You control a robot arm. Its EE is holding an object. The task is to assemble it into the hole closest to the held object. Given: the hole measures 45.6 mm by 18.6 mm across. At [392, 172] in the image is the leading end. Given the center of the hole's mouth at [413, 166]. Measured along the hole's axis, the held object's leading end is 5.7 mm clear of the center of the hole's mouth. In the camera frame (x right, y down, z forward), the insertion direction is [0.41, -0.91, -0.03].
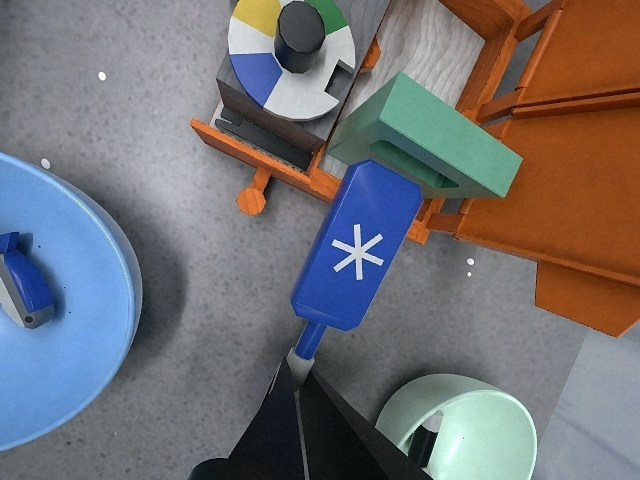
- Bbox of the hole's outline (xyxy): [365, 138, 462, 188]
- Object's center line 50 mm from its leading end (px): [347, 263]
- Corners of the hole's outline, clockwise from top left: [365, 146], [383, 138], [462, 186], [436, 188]
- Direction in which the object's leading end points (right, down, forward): [0.42, -0.90, -0.14]
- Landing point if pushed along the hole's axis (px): [396, 161]
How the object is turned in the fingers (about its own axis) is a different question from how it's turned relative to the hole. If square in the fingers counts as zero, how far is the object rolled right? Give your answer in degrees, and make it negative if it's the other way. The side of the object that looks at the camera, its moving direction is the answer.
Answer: -2
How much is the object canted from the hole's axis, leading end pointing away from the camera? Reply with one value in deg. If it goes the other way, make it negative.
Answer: -6
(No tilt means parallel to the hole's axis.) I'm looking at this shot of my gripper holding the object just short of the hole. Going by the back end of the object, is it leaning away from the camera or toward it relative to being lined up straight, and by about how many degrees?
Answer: Away from the camera, 6°
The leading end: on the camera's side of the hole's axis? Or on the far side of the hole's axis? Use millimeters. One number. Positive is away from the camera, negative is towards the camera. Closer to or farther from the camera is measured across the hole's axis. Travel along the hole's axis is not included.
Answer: 2
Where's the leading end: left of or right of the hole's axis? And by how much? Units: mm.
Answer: Left, 8 mm
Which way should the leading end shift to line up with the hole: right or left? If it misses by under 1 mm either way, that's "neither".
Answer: Right
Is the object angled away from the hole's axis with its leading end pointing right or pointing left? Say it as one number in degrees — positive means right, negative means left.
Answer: 2
